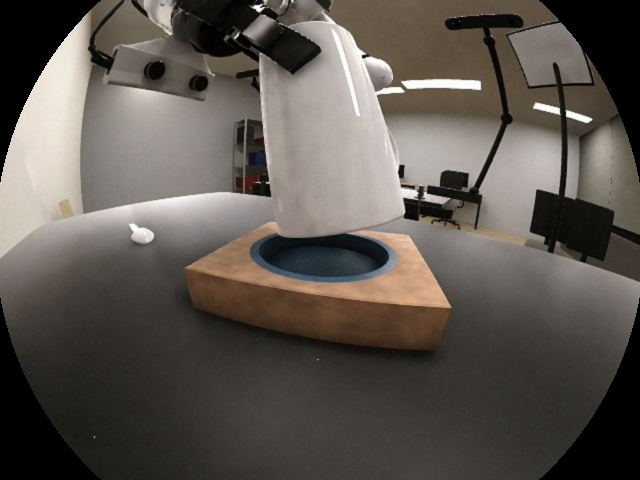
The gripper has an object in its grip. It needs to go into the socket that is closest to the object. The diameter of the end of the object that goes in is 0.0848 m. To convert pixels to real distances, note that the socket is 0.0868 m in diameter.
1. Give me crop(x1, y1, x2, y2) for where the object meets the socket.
crop(230, 0, 590, 360)
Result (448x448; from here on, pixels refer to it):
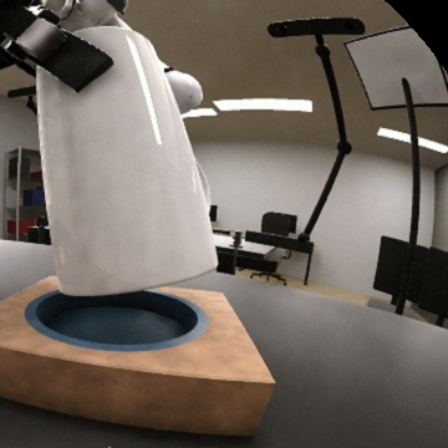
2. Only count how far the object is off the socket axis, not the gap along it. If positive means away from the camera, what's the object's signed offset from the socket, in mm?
+3.6 mm
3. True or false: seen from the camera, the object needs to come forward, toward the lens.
True
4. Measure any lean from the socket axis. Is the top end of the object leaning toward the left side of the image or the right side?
Left side
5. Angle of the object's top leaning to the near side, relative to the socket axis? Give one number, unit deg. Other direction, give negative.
-3.7
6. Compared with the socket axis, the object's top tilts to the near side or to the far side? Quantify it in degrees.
3.7 degrees to the far side
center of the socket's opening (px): (117, 308)
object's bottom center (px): (138, 275)
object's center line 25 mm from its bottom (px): (130, 228)
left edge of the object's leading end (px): (62, 288)
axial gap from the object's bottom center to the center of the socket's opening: 18.1 mm
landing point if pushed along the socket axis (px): (136, 307)
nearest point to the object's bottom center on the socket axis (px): (118, 275)
